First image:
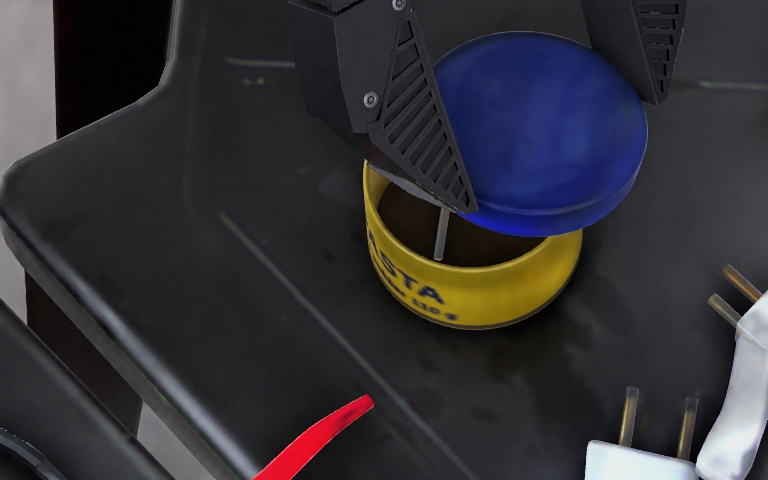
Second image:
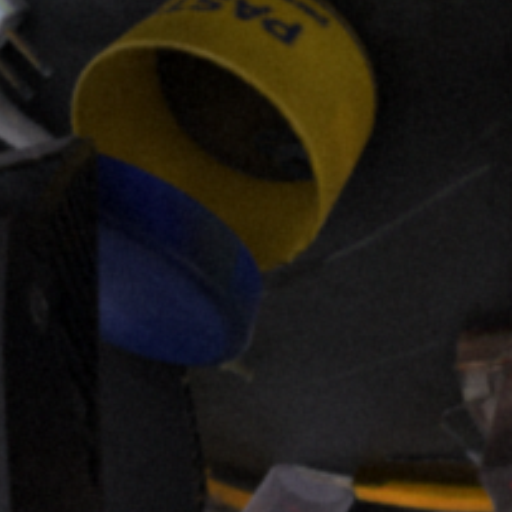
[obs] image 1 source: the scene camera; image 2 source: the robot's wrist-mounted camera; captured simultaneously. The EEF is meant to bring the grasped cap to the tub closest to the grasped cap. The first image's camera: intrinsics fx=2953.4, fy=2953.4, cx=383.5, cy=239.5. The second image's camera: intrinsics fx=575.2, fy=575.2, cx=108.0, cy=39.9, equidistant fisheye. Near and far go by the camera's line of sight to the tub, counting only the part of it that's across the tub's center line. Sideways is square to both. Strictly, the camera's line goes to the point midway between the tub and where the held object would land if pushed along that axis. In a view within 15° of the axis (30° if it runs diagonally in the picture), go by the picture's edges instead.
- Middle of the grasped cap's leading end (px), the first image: (526, 148)
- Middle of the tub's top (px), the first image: (470, 174)
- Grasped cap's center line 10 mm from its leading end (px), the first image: (529, 127)
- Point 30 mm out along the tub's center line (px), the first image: (470, 125)
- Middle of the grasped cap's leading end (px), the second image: (125, 244)
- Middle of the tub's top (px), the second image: (184, 171)
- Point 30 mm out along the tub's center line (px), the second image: (108, 262)
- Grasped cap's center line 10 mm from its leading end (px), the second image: (104, 278)
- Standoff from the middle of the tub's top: 14.8 mm
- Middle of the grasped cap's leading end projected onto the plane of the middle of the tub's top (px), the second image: (158, 205)
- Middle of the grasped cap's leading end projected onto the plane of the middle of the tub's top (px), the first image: (525, 172)

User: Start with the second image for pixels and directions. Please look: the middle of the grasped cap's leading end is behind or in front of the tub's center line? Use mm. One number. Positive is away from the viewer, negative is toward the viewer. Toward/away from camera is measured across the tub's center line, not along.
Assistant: 16.5

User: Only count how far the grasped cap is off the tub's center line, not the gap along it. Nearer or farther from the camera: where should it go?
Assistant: nearer

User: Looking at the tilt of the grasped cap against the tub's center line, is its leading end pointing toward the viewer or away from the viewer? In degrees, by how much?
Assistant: 5° toward

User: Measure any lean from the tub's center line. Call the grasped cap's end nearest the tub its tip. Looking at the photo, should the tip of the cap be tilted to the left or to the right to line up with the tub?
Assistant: To the right.
